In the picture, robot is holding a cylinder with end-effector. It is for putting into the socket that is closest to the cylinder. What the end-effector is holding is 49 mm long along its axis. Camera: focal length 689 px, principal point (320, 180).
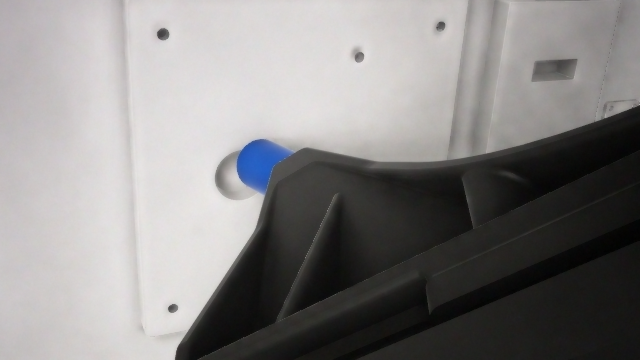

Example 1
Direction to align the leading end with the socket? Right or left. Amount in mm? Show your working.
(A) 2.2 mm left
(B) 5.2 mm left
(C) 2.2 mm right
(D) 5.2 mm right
Leading end at (259, 163), socket at (241, 175)
Gap along the axis ≈ 2.4 mm
Pushed straight in, it lands at (256, 160)
Its miss has a component of 15.9 px right
Scale that way ≈ 3.08 px/mm
Offset = 15.9 / 3.08 = 5.2 mm
So: B

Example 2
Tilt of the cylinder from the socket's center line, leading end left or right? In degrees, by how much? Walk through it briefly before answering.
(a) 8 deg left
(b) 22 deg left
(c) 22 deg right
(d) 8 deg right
Leading end at (259, 163)
10 mm back along its center line: (273, 170)
If it were straight, that would be at (269, 175)
The difference has a component of 4.5 px right
At about 3.2 px/mm, that's 4.5 / 3.2 = 1.4 mm
Its back end leans asin(1.4 / 10) = 8° that way, so its leading end points left
So: a

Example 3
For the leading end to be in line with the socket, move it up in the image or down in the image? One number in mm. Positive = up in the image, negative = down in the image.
-4.3

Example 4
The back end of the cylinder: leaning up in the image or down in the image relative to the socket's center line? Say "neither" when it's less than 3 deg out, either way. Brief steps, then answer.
Leading end at (259, 163)
10 mm back along its center line: (273, 170)
If it were straight, that would be at (269, 175)
The difference has a component of 3.8 px up in the image
At about 3.04 px/mm, that's 3.8 / 3.04 = 1.2 mm
Its back end leans asin(1.2 / 10) = 7° that way, so its leading end points down in the image
So: up

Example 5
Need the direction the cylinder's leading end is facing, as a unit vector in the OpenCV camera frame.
[-0.51, -0.24, 0.83]

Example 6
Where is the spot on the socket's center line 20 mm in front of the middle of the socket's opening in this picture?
(261, 201)

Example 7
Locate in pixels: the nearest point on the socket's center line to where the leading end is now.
(243, 178)
